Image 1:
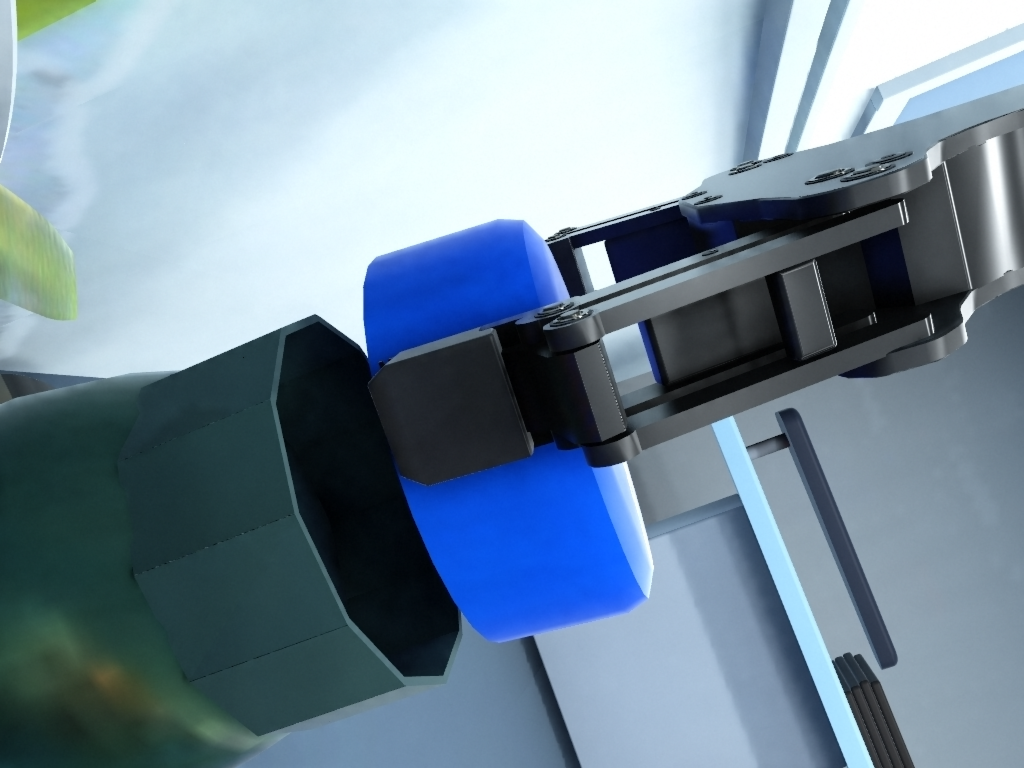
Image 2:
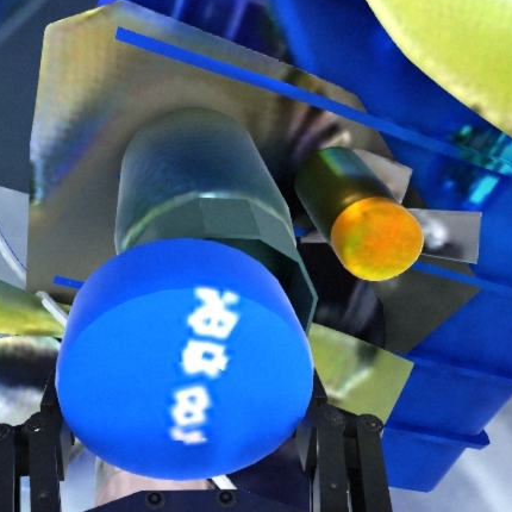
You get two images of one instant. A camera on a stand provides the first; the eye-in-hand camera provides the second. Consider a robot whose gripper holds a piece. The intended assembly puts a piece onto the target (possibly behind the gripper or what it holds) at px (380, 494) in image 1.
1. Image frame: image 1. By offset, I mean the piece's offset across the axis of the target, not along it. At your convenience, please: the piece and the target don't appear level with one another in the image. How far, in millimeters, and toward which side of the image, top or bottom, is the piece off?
Toward the top, 4.0 mm

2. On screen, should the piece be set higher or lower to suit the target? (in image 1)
lower

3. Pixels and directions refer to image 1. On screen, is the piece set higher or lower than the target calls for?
higher

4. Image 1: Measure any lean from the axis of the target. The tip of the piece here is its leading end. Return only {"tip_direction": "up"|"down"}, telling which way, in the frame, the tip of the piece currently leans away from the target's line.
{"tip_direction": "up"}

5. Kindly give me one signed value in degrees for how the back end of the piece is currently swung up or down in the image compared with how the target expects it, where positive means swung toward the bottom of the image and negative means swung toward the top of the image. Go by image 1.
+4°

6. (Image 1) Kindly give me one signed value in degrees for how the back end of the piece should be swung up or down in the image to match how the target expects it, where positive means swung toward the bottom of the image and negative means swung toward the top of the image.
-4°

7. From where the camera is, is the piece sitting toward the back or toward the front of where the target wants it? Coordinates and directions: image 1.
back

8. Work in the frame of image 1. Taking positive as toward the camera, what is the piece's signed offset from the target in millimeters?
-14.1 mm

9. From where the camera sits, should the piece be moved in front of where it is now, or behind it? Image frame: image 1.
in front

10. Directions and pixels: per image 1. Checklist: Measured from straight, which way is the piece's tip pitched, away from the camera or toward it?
The tip is pitched 3° toward the camera.

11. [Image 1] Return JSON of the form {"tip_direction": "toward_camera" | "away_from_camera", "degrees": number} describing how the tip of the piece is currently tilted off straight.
{"tip_direction": "toward_camera", "degrees": 3}
